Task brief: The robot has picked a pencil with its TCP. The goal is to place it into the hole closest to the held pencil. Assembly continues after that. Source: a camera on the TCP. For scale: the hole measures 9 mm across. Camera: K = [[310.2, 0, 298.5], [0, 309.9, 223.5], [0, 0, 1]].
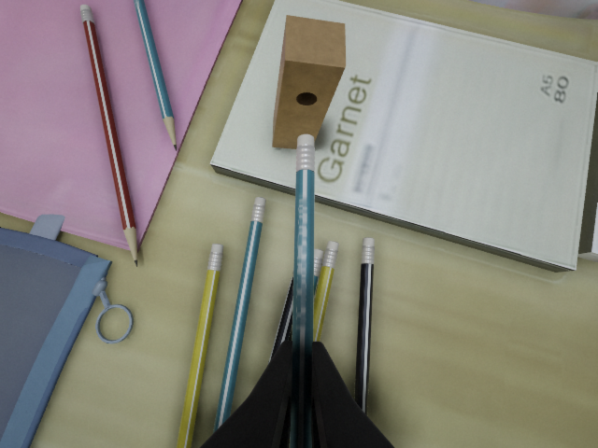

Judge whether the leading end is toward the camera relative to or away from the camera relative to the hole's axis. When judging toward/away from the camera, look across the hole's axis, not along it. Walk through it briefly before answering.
Leading end at (305, 137), hole at (306, 99)
Gap along the axis ≈ 21.8 mm
Pushed straight in, it lands at (306, 89)
Its miss has a component of 10.0 px toward the camera
Scale that way ≈ 1.52 px/mm
Offset = 10.0 / 1.52 = 6.6 mm
So: toward
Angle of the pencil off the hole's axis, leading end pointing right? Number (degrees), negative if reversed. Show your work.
Leading end at (305, 137)
50 mm back along its center line: (303, 263)
If it were straight, that would be at (304, 263)
The difference has a component of 0.4 px left
At about 2.8 px/mm, that's 0.4 / 2.8 = 0.1 mm
Its tail end leans asin(0.1 / 50) = 0° that way
So: 0
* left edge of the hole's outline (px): (296, 99)
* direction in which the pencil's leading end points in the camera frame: [0.02, -0.97, 0.24]
